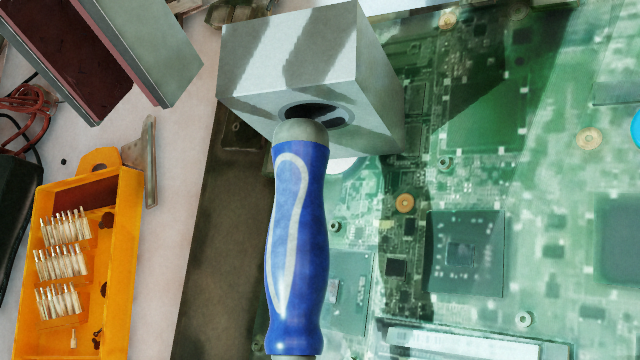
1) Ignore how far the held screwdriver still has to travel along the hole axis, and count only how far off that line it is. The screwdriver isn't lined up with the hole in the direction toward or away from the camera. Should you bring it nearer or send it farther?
Nearer
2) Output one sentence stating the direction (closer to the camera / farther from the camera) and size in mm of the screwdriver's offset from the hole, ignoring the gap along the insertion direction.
The screwdriver is 4.8 mm farther from the camera.
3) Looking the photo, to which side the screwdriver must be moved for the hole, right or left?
Right
